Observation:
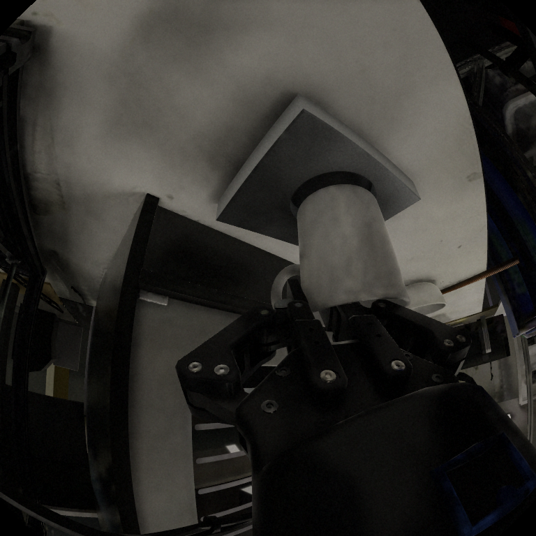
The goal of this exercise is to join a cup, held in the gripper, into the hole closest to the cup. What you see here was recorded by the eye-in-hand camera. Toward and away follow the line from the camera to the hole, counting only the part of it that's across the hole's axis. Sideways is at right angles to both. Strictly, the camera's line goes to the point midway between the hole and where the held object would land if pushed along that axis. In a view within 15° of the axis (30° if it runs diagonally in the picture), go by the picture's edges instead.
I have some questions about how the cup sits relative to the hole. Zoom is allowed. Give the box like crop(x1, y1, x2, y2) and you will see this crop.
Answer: crop(250, 100, 480, 330)
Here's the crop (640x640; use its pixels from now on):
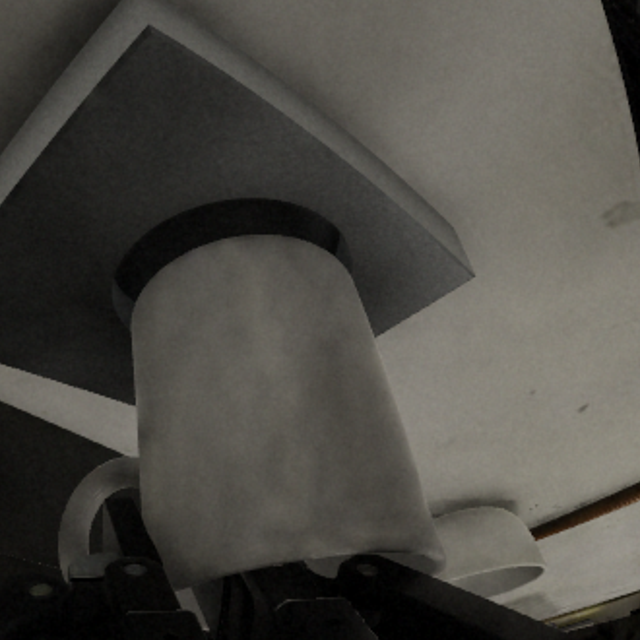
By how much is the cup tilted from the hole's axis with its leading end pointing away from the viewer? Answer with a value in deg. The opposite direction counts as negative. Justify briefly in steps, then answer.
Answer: Leading end at (241, 304)
50 mm back along its center line: (275, 469)
If it were straight, that would be at (273, 468)
The difference has a component of 1.0 px away from the viewer
At about 1.61 px/mm, that's 1.0 / 1.61 = 0.6 mm
Its rear end leans asin(0.6 / 50) = 1° that way, so its leading end points toward the viewer
Answer: -1
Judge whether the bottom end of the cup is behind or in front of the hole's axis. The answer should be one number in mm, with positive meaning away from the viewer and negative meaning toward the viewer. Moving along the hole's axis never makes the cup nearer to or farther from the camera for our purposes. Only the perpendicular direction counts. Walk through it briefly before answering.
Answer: Leading end at (241, 304), hole at (234, 287)
Gap along the axis ≈ 2.2 mm
Pushed straight in, it lands at (240, 298)
Its miss has a component of 11.2 px away from the viewer
Scale that way ≈ 2.21 px/mm
Offset = 11.2 / 2.21 = 5.1 mm
Answer: 5.1
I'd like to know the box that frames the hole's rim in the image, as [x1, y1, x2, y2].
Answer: [112, 198, 351, 356]
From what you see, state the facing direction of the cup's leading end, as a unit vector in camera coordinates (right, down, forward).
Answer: [-0.03, -0.91, 0.41]
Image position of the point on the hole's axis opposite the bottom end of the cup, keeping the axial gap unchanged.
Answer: (235, 294)
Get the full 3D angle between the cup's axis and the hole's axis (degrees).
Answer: 1 degree
